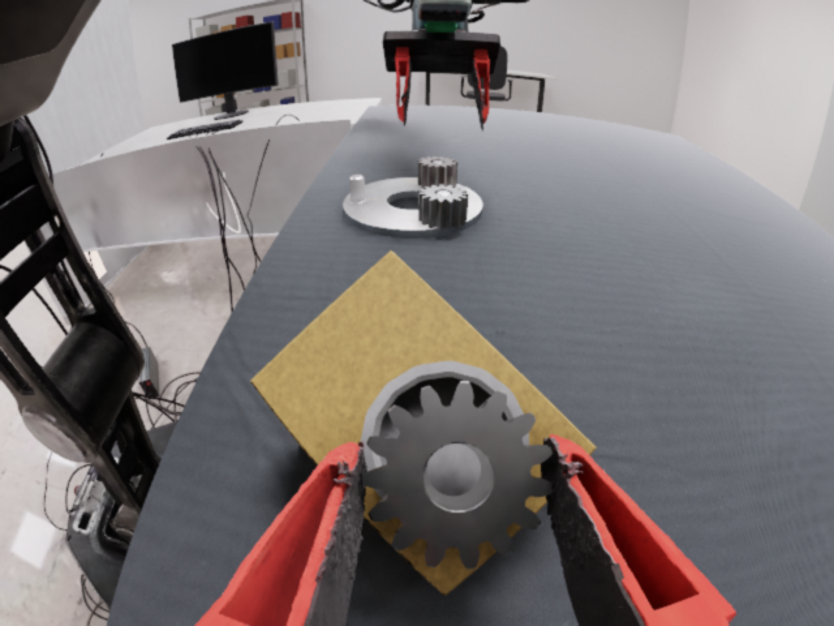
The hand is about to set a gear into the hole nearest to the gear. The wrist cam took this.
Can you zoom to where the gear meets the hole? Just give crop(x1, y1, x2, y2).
crop(280, 270, 590, 580)
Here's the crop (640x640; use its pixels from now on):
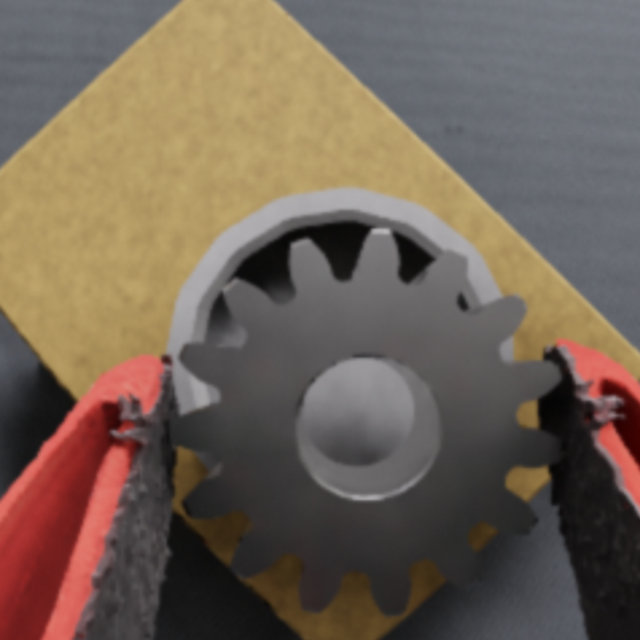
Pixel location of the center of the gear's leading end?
(358, 411)
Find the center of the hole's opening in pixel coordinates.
(340, 360)
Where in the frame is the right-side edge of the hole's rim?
(493, 355)
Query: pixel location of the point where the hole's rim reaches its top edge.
(339, 209)
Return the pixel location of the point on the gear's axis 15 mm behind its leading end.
(363, 420)
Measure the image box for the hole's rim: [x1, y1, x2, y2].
[189, 209, 492, 507]
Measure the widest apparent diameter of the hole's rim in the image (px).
304
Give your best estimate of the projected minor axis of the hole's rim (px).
297
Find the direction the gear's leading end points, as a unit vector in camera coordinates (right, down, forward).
[0.05, 0.32, 0.95]
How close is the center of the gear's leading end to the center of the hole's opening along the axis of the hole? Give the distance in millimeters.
Unclear when looking along the axis: probably 2 to 15 mm. A side view would help.
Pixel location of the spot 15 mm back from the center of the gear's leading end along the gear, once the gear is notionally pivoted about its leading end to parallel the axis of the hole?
(360, 423)
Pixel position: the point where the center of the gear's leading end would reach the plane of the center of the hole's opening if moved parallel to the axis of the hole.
(357, 407)
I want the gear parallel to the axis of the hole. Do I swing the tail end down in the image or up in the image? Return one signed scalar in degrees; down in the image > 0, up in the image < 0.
1
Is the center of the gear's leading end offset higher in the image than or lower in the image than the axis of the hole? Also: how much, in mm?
6.8 mm lower
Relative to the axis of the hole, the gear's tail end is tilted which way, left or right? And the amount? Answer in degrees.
1° right
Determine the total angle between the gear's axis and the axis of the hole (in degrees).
2
